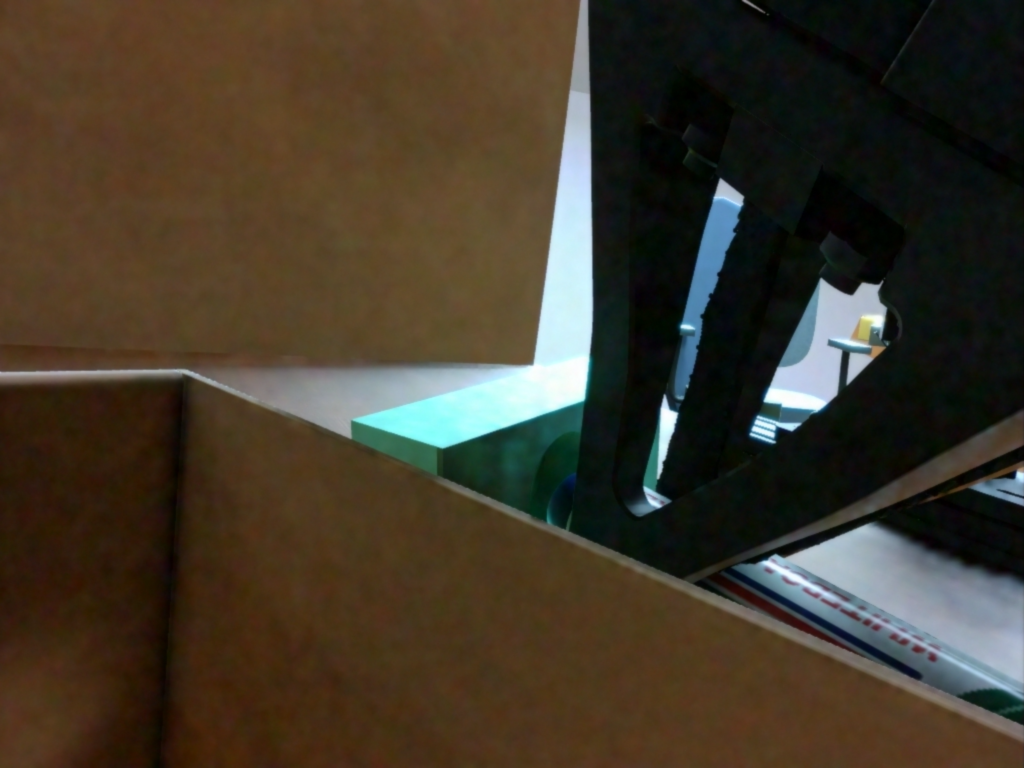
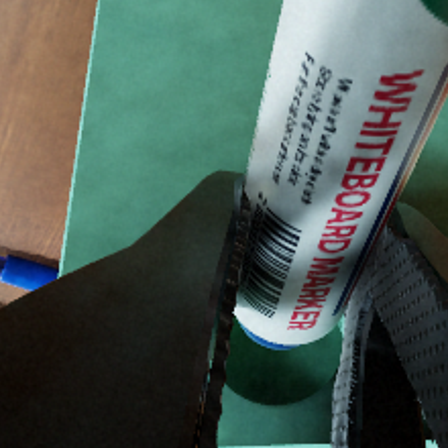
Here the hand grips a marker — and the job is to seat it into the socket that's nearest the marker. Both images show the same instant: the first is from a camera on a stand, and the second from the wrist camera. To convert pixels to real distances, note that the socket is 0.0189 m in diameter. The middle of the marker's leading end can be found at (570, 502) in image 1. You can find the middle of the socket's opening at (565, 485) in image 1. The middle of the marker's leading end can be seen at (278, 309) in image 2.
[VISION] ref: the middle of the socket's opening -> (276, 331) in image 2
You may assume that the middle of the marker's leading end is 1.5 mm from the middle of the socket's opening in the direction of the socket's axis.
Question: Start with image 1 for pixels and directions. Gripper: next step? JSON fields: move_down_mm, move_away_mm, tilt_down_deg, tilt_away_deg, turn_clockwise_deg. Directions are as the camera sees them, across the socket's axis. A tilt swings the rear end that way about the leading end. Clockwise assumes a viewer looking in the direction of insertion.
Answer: {"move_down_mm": -2.4, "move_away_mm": -0.8, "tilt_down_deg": -9, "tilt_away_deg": 9, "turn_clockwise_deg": 0}
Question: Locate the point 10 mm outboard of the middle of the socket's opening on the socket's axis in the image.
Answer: (614, 500)
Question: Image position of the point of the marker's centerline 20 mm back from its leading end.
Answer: (657, 553)
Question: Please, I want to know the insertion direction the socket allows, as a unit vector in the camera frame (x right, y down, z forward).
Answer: [-0.76, -0.17, 0.63]
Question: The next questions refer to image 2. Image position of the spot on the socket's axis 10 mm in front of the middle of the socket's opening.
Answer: (270, 306)
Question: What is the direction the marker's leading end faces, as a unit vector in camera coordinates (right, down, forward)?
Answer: [-0.14, 0.65, 0.74]
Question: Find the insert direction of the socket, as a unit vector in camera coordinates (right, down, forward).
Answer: [0.08, 0.60, 0.80]
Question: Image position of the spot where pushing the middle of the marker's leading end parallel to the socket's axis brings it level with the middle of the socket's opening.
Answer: (278, 312)
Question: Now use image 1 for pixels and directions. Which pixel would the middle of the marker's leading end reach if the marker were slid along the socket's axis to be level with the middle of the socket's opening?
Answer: (563, 500)
